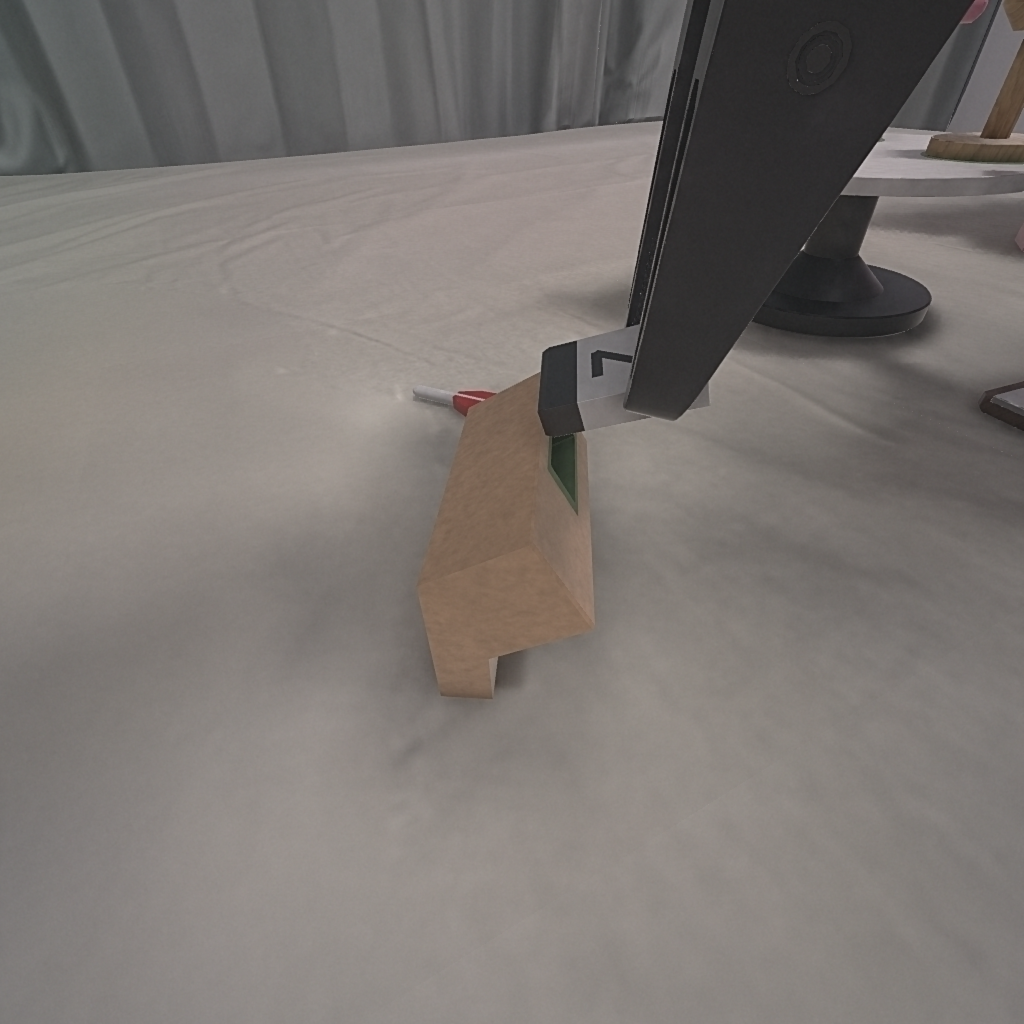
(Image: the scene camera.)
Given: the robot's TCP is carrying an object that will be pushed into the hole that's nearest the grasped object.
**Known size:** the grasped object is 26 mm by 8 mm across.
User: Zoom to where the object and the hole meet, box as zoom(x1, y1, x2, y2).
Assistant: zoom(400, 190, 760, 550)
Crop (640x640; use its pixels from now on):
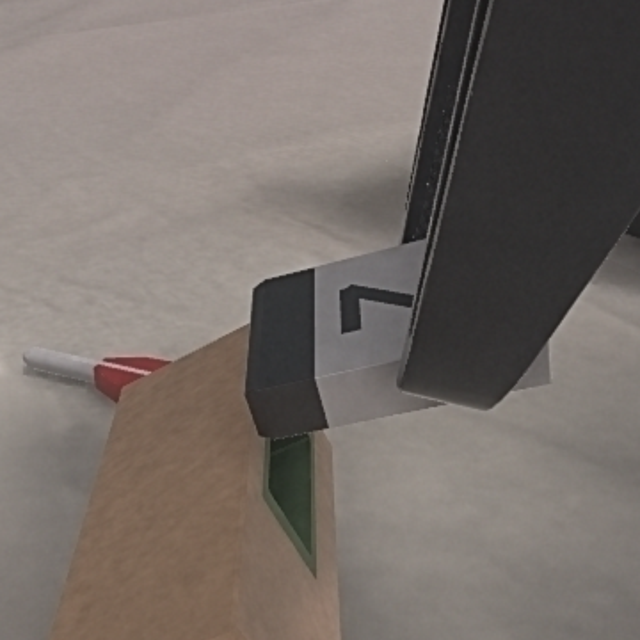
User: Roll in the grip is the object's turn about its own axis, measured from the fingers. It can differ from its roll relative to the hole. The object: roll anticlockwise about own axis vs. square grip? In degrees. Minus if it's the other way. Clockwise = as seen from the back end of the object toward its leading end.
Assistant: +6
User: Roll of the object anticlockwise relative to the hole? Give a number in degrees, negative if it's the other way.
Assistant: +6
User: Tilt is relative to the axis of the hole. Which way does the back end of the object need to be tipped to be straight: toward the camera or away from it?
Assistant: The back end needs to be tipped toward the camera.
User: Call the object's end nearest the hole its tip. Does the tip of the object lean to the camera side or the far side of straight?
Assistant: It leans to the camera side, by 4°.
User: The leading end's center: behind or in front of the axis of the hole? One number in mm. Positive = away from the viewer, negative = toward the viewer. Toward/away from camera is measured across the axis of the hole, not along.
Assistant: -13.6
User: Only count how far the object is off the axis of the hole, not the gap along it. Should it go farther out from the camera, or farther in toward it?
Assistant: Farther out from the camera, 13.6 mm.
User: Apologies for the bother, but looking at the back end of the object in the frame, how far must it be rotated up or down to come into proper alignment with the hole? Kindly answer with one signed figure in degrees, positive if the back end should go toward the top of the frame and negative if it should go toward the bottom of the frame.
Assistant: +13°
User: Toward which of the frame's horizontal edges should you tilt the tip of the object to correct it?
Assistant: Toward the bottom edge
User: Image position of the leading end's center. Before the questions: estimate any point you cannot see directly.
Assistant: (254,359)
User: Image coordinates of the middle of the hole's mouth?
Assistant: (291,461)
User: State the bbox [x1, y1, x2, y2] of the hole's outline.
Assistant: [268, 375, 311, 557]
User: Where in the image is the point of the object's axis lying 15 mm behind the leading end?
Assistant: (368,333)
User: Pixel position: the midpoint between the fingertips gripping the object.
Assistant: (436,335)
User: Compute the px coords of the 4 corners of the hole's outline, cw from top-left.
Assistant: (273,375), (310,438), (311,557), (268,489)
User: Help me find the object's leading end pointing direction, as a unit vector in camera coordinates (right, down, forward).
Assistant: [-0.95, 0.16, 0.28]
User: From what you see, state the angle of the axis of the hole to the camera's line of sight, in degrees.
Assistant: 75°
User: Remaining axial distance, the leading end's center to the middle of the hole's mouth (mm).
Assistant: 4.6 mm
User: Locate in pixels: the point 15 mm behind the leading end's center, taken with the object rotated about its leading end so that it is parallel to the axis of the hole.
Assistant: (359,307)
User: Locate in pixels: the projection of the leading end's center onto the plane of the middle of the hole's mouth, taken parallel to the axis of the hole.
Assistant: (224,373)
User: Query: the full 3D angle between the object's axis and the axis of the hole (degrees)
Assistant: 13°
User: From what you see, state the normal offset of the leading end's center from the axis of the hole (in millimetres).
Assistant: 20.3 mm
